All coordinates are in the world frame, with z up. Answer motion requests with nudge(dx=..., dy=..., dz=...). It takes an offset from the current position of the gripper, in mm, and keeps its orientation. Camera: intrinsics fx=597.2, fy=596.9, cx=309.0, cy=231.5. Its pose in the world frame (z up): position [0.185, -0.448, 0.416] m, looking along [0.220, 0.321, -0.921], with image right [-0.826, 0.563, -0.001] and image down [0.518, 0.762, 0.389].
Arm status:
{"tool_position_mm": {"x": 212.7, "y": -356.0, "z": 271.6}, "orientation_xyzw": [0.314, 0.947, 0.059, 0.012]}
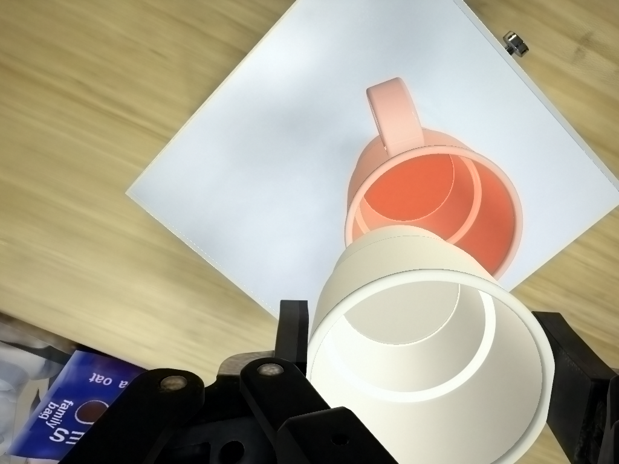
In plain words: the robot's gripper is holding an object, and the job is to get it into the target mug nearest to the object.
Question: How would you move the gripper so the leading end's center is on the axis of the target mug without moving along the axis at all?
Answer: nudge(dx=-20.5, dy=-7.3, dz=0.0)
